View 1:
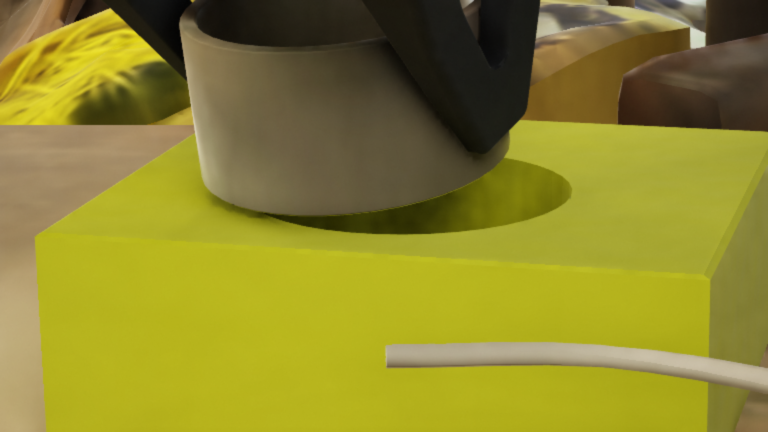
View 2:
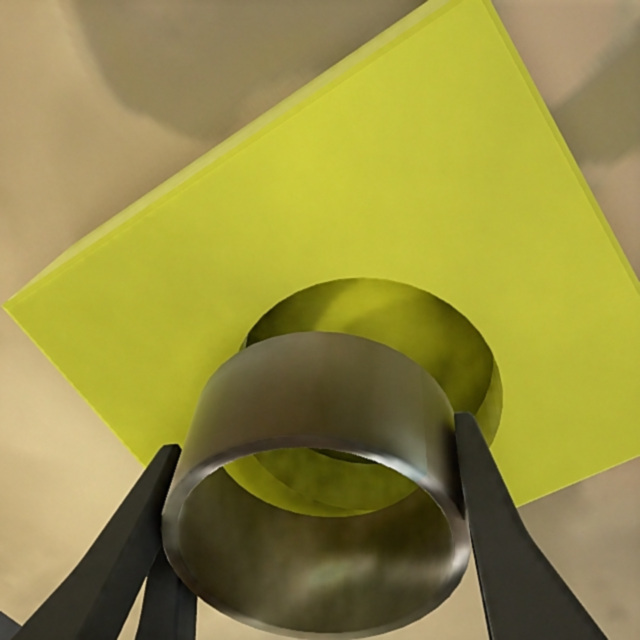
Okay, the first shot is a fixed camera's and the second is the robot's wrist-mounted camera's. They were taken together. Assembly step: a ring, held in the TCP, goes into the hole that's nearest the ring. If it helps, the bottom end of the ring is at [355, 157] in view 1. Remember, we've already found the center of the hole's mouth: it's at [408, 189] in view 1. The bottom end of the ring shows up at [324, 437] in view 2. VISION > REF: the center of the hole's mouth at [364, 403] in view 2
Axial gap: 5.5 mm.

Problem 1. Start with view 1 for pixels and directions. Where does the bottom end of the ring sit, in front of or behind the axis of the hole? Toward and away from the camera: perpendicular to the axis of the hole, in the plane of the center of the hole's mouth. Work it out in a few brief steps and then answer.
View 1: leading end at [355, 157], hole at [408, 189]
View 2: leading end at [324, 437], hole at [364, 403]
Let g be the gap along the axis, d the offset away from view 1's camera, and s the offset to the right in view 1
s ≈ -9.4 mm
In view 1 it looks 6.0 mm out along the axis: 0.97 g + 0.26 d = 6.0
In view 2 it looks -7.7 mm across the axis (right is positive): -0.8 d + 0.61 s = -7.7
Solving: g = 5.5 mm, d = 2.5 mm
Final answer: behind
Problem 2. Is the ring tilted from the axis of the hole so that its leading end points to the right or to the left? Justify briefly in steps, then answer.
Leading end at [355, 157]
20 mm back along its center line: [343, 51]
If it were straight, that would be at [353, 47]
The difference has a component of 10.5 px to the left
At about 5.66 px/mm, that's 10.5 / 5.66 = 1.9 mm
Its rear end leans asin(1.9 / 20) = 5° that way, so its leading end points to the right
Final answer: right
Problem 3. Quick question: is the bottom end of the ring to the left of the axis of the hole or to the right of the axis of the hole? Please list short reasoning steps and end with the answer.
Leading end at [355, 157], hole at [408, 189]
Gap along the axis ≈ 5.5 mm
Pushed straight in, it lands at [356, 187]
Its miss has a component of 52.3 px to the left
Scale that way ≈ 5.57 px/mm
Offset = 52.3 / 5.57 = 9.4 mm
Final answer: left
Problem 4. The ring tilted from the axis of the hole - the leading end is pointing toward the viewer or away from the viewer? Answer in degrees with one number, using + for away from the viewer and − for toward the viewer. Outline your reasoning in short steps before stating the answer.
If it were straight, the ring would be seen about 76° from end-on
It's seen about 70° from end-on
Its rear end leans 76 - 70 = 6° toward the viewer, so its leading end points away from the viewer
Final answer: 6
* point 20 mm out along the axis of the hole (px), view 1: [407, 80]
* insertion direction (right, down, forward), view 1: [0.02, 0.96, 0.27]
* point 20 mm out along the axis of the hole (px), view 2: [359, 459]
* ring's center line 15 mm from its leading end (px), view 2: [319, 490]
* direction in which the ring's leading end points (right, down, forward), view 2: [0.07, -0.56, 0.83]
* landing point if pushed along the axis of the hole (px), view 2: [326, 422]
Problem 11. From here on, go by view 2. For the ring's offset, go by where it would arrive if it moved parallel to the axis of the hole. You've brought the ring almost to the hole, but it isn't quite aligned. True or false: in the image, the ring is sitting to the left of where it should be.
True
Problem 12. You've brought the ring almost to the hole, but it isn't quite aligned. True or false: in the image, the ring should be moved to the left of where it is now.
False
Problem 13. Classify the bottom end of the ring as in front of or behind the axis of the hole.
behind
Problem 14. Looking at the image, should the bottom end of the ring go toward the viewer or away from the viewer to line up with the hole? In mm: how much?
6.3 mm toward
